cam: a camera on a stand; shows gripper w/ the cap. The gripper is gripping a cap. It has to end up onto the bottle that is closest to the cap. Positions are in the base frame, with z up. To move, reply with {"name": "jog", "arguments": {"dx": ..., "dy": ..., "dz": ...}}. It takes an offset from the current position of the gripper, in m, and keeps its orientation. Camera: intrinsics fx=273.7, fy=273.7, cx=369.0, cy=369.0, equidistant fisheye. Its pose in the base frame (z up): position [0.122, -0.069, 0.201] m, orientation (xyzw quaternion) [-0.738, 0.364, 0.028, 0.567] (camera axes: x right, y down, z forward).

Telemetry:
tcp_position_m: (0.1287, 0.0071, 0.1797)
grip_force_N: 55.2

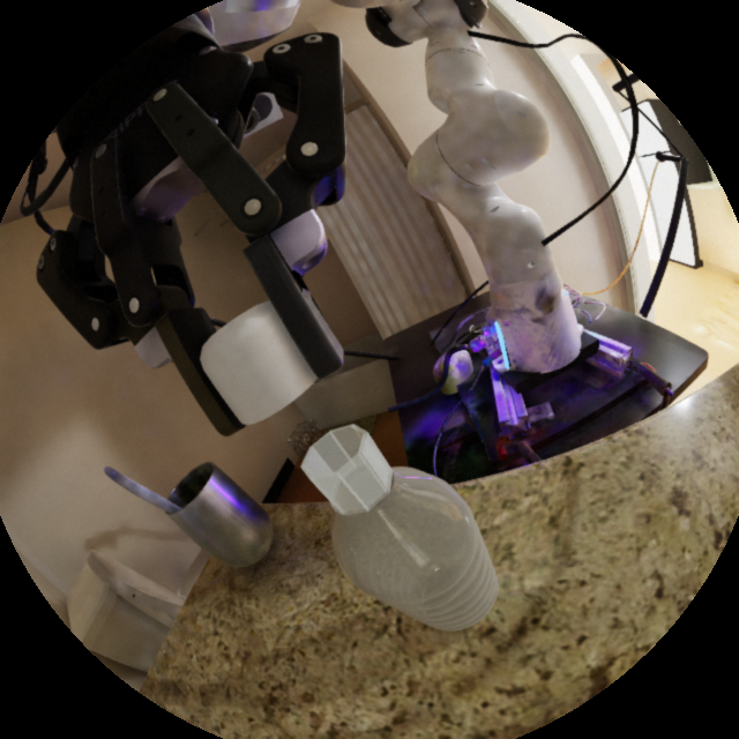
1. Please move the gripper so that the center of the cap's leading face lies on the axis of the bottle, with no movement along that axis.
{"name": "jog", "arguments": {"dx": 0.0018, "dy": -0.0043, "dz": 0.0000}}
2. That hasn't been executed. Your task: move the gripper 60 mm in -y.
{"name": "jog", "arguments": {"dx": 0.0000, "dy": -0.0600, "dz": 0.0000}}
